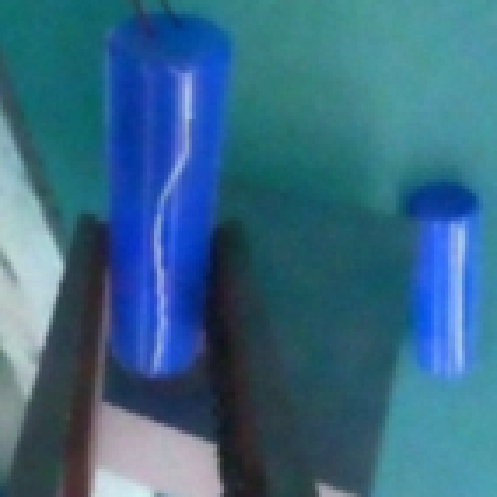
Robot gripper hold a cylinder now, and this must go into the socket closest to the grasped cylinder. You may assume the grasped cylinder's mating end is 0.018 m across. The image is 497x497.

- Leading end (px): (155, 343)
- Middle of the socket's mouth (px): (167, 354)
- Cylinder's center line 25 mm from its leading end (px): (158, 251)
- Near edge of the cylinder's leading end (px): (156, 380)
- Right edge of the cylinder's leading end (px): (200, 343)
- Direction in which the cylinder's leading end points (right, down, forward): [-0.01, 0.80, 0.60]
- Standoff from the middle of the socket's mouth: 3.4 mm
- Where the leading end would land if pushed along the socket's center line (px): (155, 354)

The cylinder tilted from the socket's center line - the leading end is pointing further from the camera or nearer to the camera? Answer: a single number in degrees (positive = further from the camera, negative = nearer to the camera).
1

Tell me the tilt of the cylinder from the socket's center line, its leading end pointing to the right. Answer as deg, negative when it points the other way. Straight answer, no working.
-3

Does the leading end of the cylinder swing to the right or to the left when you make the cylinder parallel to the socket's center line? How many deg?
Right, 3°
